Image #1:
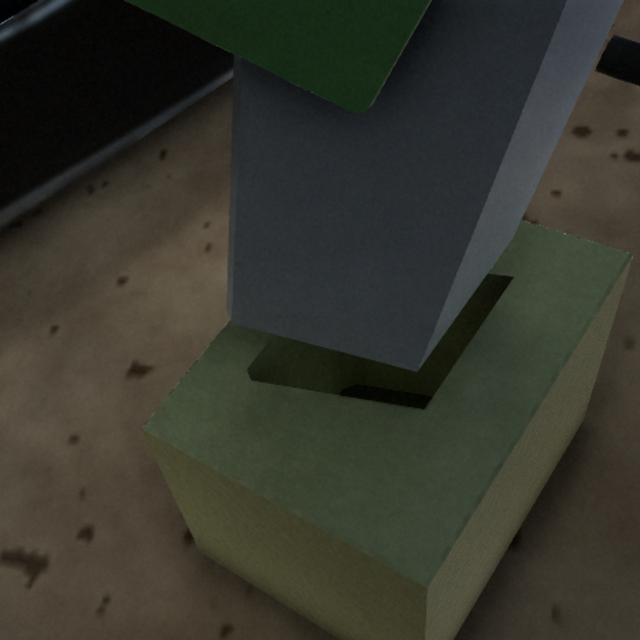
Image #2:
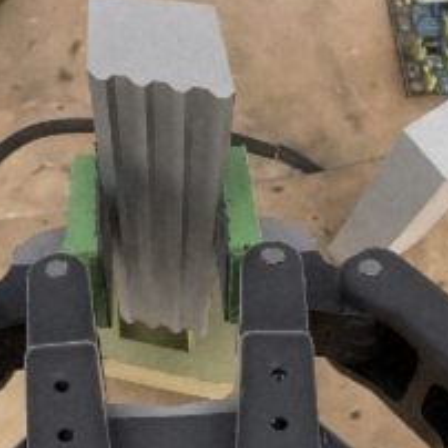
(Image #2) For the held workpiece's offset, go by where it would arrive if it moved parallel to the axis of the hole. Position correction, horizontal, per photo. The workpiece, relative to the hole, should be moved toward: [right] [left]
Left
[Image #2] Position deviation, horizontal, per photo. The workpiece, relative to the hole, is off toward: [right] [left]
Right
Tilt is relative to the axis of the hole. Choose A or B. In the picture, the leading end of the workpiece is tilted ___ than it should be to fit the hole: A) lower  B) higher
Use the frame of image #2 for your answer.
A
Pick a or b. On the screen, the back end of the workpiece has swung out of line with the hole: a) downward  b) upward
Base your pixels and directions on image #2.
b
